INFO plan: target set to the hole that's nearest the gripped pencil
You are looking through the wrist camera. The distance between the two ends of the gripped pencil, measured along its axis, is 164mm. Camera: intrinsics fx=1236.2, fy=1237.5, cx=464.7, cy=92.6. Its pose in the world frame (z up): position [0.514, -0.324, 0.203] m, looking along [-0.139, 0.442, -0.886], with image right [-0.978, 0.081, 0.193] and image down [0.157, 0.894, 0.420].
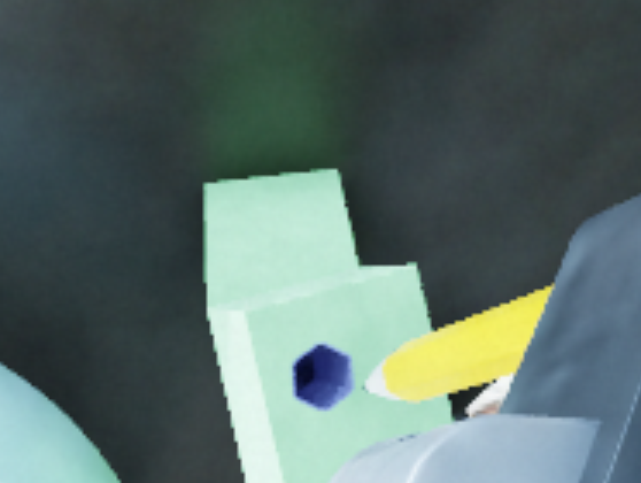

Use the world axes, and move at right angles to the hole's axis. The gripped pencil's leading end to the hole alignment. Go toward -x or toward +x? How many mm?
0.0 mm

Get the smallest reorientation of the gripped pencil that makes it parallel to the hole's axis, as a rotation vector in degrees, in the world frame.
[-10, 9, 3]

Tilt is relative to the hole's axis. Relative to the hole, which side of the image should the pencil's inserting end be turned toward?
Right

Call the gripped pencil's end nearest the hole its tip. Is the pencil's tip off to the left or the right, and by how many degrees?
The left, 7.5°

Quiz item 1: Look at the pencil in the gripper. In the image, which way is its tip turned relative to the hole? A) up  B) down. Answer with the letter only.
B

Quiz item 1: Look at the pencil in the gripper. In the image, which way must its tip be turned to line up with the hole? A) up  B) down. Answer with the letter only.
A

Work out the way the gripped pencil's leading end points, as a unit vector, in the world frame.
[0.39, 0.62, -0.68]

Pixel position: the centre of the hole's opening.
(322, 376)

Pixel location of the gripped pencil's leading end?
(364, 388)

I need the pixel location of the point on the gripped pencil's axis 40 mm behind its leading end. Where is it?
(506, 340)

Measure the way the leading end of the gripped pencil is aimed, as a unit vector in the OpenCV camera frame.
[-0.46, 0.33, 0.82]

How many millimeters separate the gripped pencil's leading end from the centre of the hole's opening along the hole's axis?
Can't tell exactly from nearly end-on: probably 11 to 32 mm. A look from the side would settle it.

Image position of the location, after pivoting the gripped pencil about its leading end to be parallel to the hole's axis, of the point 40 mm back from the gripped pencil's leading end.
(465, 416)

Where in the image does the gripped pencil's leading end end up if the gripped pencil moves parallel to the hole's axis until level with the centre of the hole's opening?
(323, 376)

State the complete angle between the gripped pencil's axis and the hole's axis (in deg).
13.8°
